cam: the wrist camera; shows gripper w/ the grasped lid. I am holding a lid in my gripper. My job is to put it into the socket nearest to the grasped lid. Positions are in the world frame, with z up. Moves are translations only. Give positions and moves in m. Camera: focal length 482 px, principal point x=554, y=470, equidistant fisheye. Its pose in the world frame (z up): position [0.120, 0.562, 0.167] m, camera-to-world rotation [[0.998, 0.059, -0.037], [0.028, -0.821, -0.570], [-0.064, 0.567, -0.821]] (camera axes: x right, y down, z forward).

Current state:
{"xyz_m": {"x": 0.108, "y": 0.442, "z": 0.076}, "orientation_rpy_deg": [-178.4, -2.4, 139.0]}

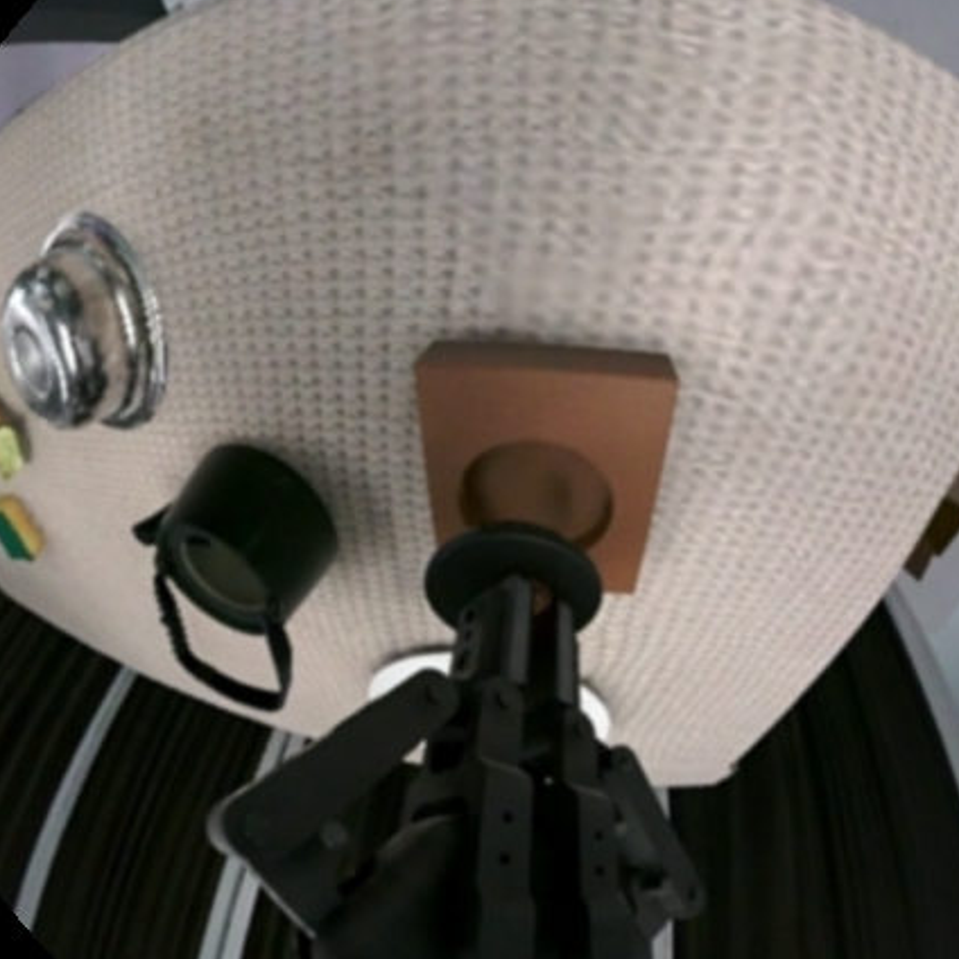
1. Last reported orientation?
[-178.4, -2.4, 139.0]

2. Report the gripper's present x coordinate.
0.108

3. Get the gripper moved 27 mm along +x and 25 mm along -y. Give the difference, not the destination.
{"x": 0.027, "y": -0.025, "z": 0.000}
